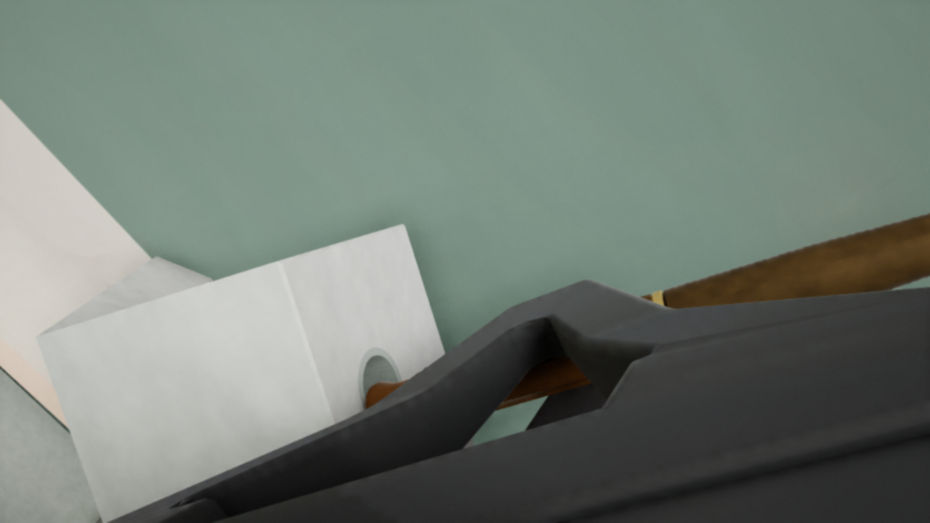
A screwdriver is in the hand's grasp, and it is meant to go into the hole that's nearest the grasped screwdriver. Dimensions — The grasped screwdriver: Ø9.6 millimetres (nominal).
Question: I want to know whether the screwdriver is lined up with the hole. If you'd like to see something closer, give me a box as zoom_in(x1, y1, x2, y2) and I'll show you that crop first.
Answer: zoom_in(300, 203, 620, 523)
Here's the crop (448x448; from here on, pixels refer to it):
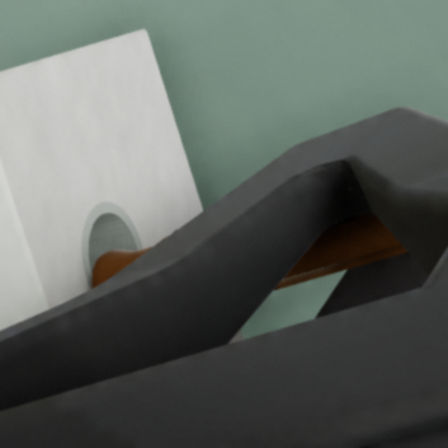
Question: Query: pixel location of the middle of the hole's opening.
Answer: [115, 258]
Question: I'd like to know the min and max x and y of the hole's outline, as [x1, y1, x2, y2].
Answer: [88, 213, 139, 305]
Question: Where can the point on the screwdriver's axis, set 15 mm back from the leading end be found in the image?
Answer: [225, 258]
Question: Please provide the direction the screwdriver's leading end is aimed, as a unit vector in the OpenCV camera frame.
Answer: [-0.87, 0.33, 0.37]
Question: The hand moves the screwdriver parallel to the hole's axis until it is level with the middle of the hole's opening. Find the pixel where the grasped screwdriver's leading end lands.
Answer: [103, 295]
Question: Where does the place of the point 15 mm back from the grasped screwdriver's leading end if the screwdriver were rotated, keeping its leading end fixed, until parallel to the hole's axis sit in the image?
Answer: [228, 271]
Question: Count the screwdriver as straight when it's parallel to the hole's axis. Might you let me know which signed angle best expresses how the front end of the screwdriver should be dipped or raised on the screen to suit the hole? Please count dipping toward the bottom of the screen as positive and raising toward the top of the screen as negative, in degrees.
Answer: -5°
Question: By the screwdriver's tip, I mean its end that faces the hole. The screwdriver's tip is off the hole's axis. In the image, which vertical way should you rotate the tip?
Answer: Up
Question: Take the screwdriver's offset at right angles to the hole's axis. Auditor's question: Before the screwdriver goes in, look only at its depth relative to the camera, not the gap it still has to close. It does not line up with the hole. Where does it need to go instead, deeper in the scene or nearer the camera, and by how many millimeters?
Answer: Deeper in the scene, 4 mm
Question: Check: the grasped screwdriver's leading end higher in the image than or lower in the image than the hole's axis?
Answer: lower
